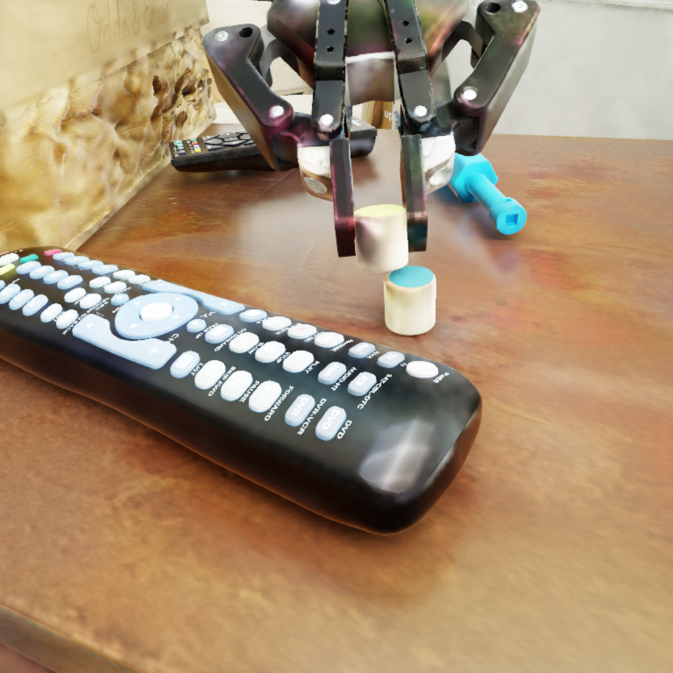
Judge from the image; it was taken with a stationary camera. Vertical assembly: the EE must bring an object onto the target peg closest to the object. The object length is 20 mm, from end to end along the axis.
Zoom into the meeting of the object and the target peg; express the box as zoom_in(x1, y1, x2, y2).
zoom_in(290, 160, 480, 350)
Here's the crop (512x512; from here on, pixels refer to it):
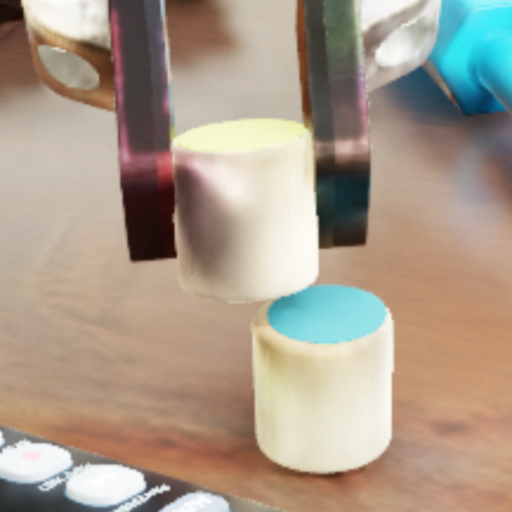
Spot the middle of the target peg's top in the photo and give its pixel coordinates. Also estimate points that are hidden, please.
[321, 315]
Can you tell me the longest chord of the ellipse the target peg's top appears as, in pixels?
140 px
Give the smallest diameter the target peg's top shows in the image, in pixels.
65 px
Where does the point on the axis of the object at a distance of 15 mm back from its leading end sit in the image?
[242, 169]
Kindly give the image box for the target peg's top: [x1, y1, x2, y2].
[252, 283, 392, 349]
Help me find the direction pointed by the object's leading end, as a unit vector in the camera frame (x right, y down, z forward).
[0.09, 0.90, 0.42]
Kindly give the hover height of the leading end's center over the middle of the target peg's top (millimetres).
2 mm
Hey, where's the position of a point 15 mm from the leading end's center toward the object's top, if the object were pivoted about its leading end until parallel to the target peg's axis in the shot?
[244, 174]
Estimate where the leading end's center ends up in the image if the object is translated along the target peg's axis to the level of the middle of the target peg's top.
[249, 297]
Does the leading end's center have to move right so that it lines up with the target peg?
Yes
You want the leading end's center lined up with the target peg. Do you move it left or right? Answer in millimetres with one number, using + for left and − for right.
-9
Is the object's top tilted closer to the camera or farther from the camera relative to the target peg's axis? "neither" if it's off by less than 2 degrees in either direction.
Farther
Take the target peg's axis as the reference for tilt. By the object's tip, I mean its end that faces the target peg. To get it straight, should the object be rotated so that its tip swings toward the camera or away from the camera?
Away from the camera
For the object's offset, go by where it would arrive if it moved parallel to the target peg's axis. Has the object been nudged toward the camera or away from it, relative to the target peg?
Away from it
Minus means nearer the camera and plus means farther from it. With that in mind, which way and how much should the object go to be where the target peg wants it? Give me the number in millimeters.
-6 mm
